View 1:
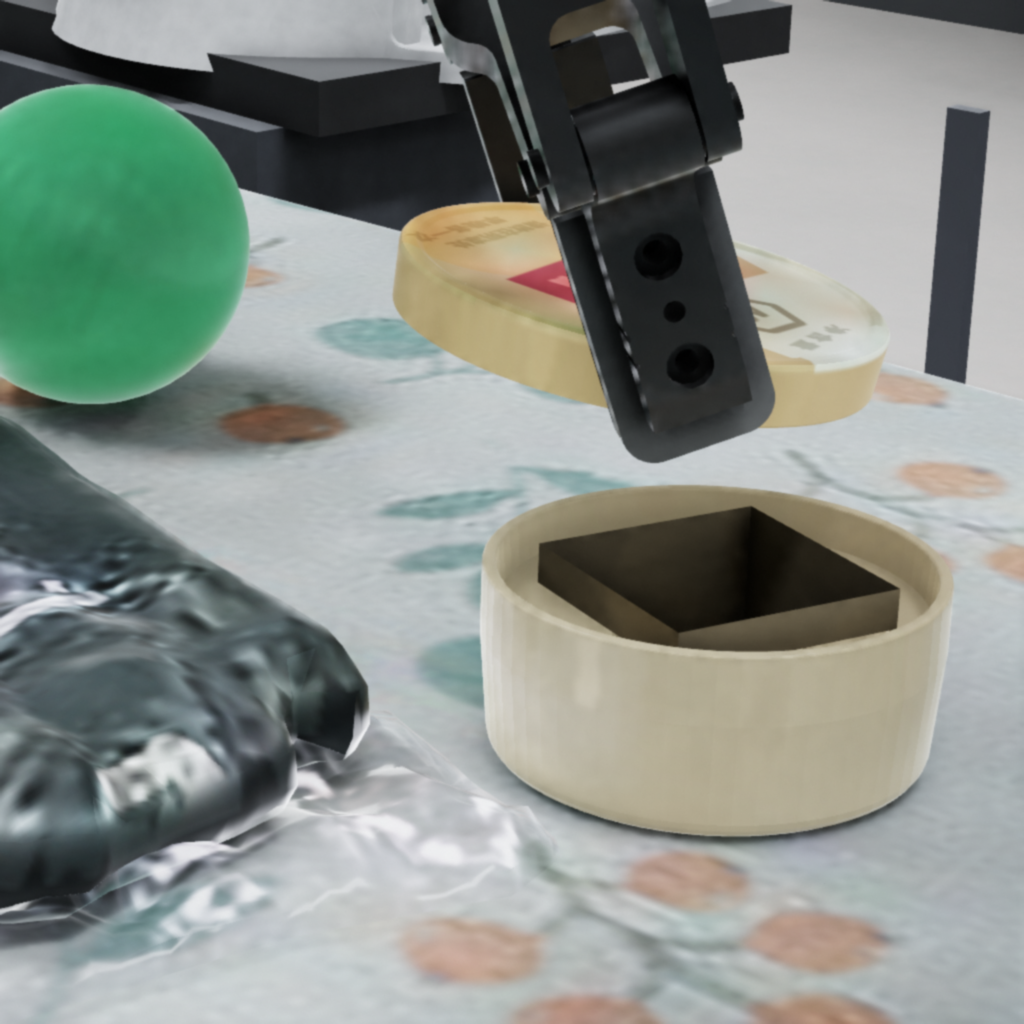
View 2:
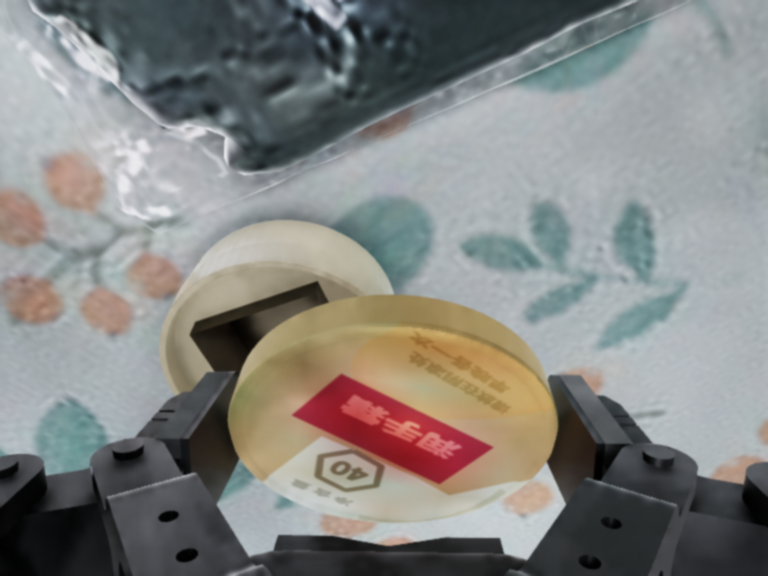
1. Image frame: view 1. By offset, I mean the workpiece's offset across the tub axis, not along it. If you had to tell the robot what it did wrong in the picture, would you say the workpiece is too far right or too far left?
I'd say it's too far left.

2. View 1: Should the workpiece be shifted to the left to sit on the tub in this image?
No

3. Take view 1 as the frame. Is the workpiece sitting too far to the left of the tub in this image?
Yes

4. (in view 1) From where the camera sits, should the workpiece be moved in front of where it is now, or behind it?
in front

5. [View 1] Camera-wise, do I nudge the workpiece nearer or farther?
nearer

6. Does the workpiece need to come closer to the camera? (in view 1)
Yes.

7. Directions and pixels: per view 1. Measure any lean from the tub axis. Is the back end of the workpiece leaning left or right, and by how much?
Right, 9°

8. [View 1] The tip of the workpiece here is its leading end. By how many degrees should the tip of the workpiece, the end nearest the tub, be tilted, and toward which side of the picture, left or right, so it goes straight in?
9° to the right
